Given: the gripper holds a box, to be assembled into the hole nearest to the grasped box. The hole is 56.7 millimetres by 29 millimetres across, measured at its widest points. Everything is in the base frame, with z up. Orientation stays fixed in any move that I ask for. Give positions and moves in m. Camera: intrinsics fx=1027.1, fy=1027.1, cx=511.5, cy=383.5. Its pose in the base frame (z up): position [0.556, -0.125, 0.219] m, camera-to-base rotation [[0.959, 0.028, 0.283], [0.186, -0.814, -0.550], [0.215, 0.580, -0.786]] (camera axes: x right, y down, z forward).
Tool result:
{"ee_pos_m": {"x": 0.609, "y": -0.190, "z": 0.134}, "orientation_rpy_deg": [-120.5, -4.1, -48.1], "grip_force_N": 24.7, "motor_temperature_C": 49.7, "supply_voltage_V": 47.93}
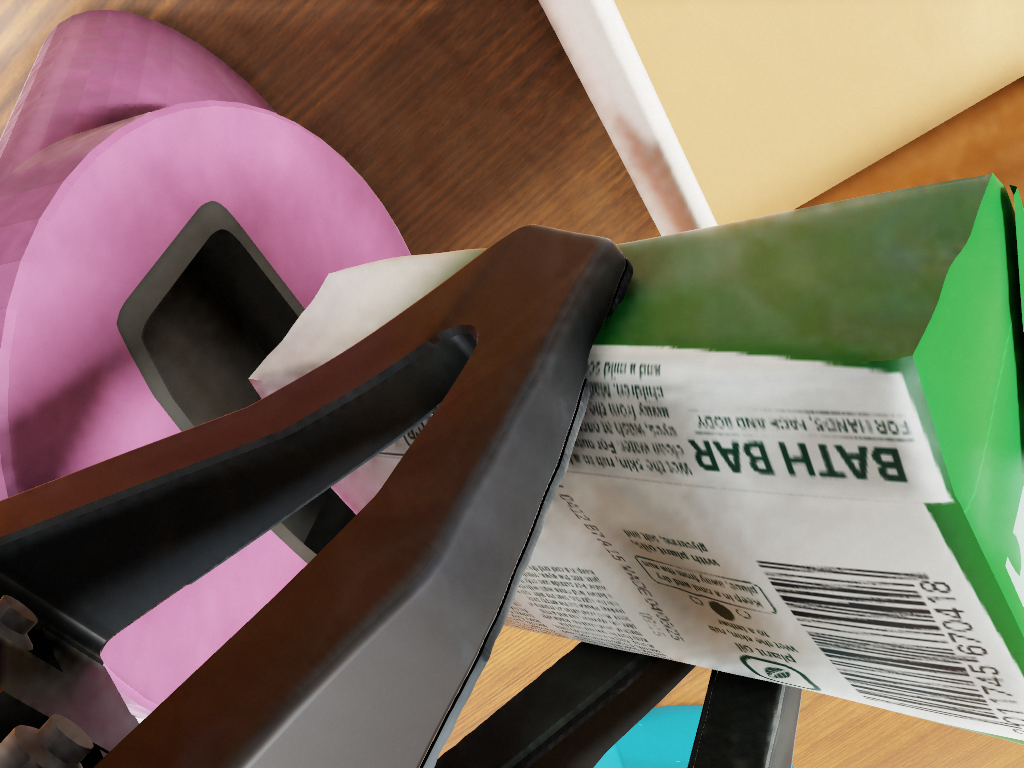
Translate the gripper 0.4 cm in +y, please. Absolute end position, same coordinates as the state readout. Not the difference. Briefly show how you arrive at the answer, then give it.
Now at {"x": 0.609, "y": -0.190, "z": 0.134}
Move by {"x": 0.000, "y": 0.004, "z": 0.000}
x: 0.609 + 0.000 = 0.609
y: -0.190 + 0.004 = -0.186
z: 0.134 + 0.000 = 0.134
Answer: {"x": 0.609, "y": -0.186, "z": 0.134}
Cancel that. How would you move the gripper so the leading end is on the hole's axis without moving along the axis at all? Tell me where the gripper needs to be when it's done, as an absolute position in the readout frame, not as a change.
{"x": 0.611, "y": -0.185, "z": 0.127}
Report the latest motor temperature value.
49.7 C
